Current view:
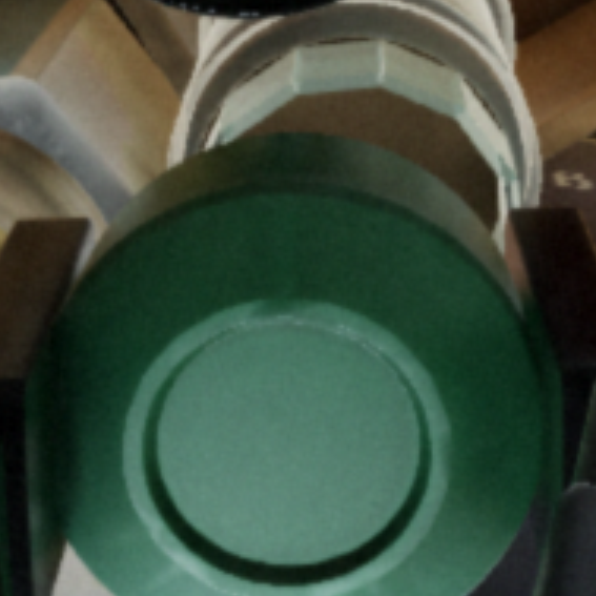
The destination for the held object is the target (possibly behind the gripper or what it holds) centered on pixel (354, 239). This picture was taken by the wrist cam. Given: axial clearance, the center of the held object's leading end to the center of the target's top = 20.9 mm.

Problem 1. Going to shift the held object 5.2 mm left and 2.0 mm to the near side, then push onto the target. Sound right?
Not yet. That move goes the wrong way. Shift the held object 5.2 mm right and 2.0 mm to the near side. Then slide it straight on.
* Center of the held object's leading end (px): (297, 348)
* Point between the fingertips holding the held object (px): (297, 306)
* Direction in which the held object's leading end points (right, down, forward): [-0.02, -0.18, 0.98]
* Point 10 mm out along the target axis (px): (356, 278)
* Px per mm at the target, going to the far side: 9.5
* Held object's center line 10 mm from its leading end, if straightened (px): (294, 401)
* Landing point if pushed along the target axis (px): (302, 258)
